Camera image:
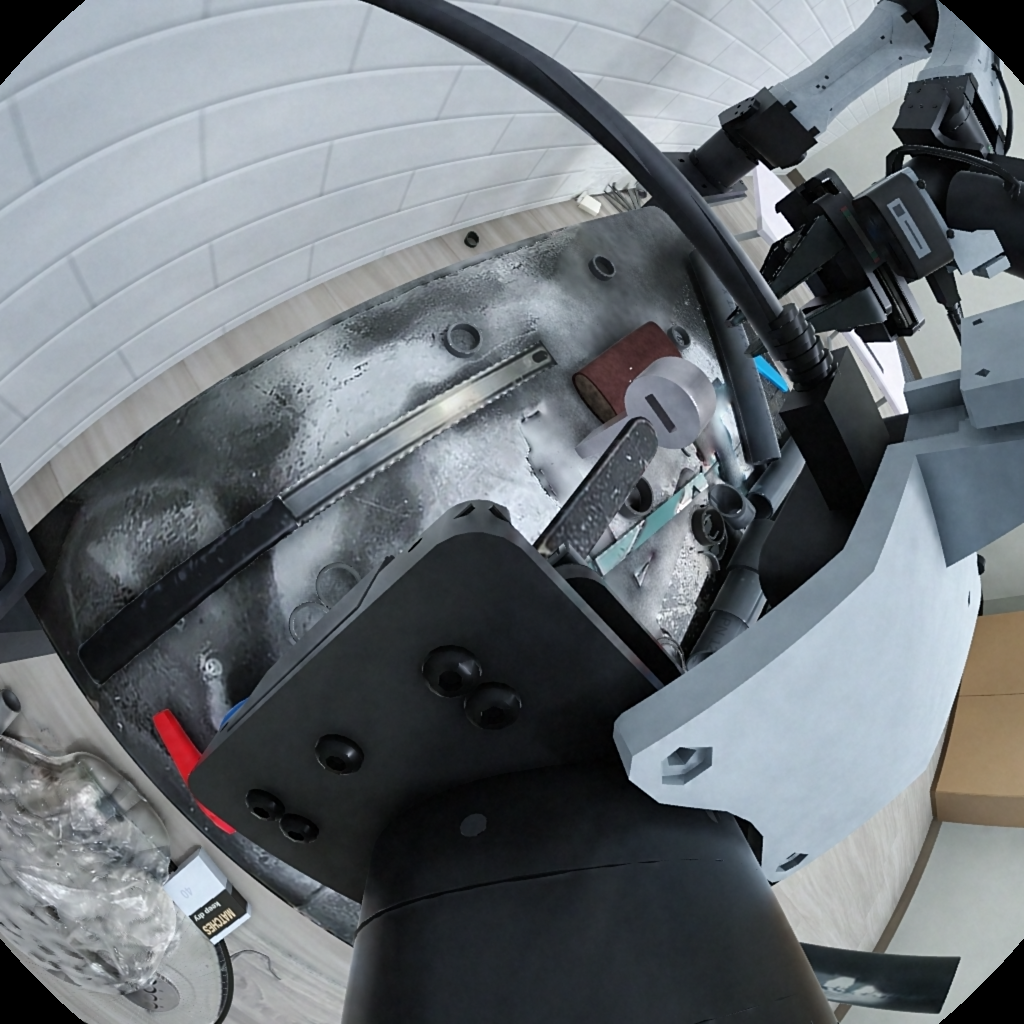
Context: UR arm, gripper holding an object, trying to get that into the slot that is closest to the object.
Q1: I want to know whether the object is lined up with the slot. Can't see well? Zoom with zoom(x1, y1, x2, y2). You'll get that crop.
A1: zoom(550, 340, 740, 530)
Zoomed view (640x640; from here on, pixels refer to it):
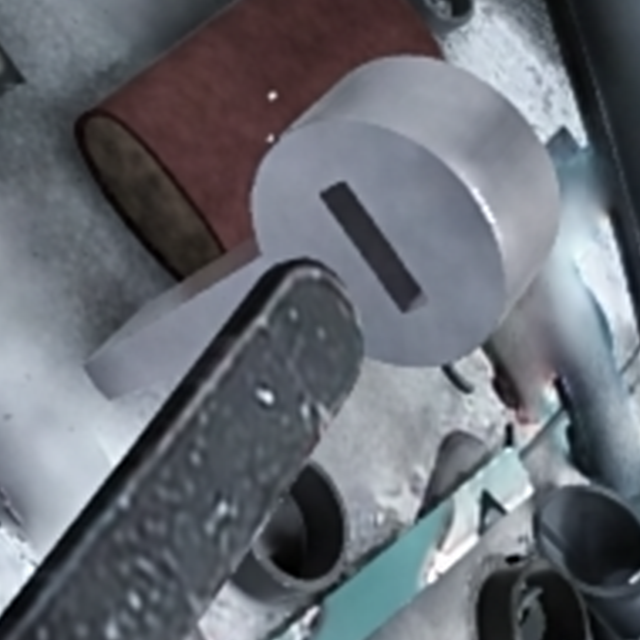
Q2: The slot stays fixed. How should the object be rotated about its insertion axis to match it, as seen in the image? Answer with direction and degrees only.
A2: counterclockwise 10 degrees
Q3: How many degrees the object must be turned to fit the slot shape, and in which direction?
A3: 10° counterclockwise
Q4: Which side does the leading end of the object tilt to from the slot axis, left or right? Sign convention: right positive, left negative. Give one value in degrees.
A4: -5
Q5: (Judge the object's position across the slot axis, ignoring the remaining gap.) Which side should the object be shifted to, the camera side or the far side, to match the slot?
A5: The far side, 4 mm.
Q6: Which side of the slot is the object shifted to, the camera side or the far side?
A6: The camera side, 4 mm.
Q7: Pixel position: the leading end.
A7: (338, 290)
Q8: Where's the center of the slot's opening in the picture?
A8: (374, 248)
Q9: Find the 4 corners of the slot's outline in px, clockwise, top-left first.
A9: (316, 193), (344, 178), (431, 303), (402, 315)
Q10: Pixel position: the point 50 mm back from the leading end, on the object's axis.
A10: (164, 535)
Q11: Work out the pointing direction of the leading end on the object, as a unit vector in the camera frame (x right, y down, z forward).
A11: [0.58, -0.68, 0.46]
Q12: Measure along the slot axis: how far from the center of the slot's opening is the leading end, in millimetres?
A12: 16 mm
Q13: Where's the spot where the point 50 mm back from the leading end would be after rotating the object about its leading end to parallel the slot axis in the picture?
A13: (134, 512)
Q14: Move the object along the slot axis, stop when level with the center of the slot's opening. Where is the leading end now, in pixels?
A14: (389, 233)
